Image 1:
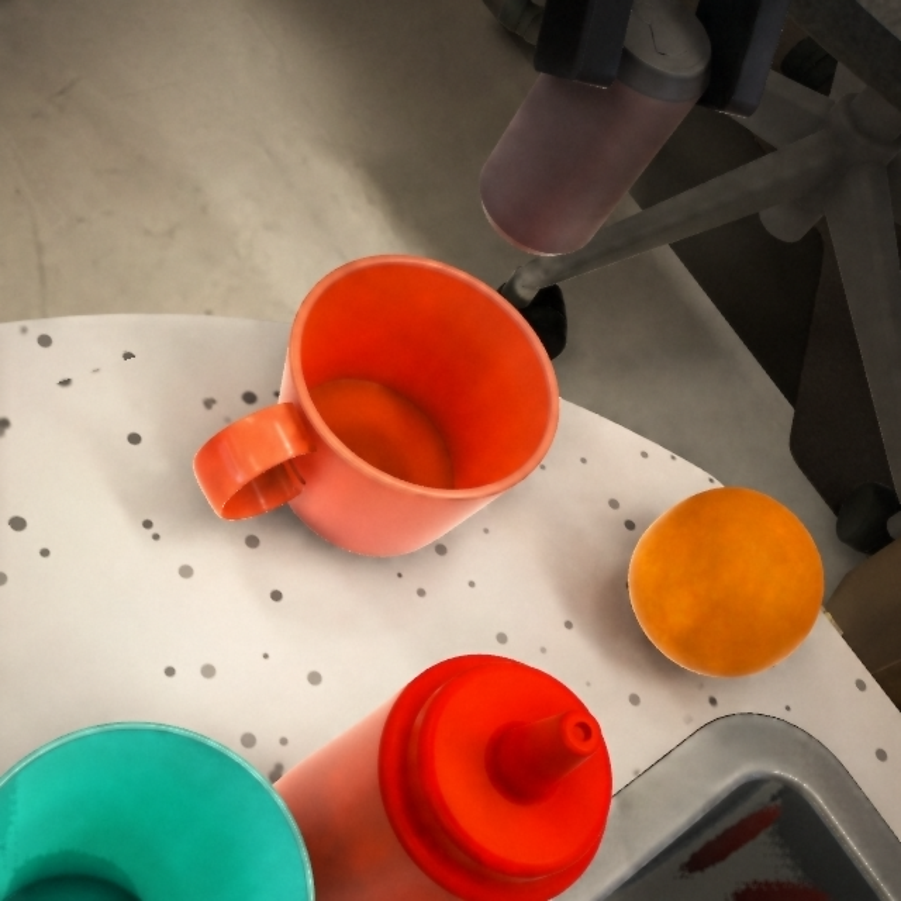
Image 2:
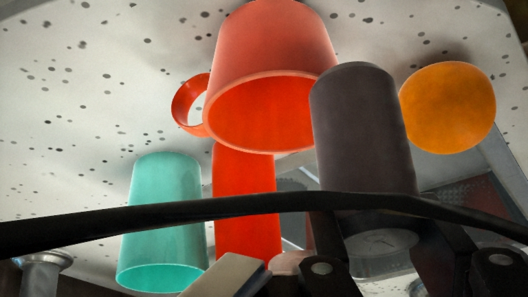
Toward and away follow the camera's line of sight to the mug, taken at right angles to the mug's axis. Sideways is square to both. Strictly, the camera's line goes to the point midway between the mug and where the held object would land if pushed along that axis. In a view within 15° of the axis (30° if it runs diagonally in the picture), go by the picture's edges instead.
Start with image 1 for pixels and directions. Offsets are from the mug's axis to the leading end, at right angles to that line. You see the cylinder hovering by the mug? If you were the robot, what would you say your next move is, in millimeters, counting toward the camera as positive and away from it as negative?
+42.5 mm

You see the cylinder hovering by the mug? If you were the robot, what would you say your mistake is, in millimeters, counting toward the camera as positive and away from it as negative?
-42.5 mm

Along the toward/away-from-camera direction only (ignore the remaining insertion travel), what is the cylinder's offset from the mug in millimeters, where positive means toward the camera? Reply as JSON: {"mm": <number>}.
{"mm": -42.5}
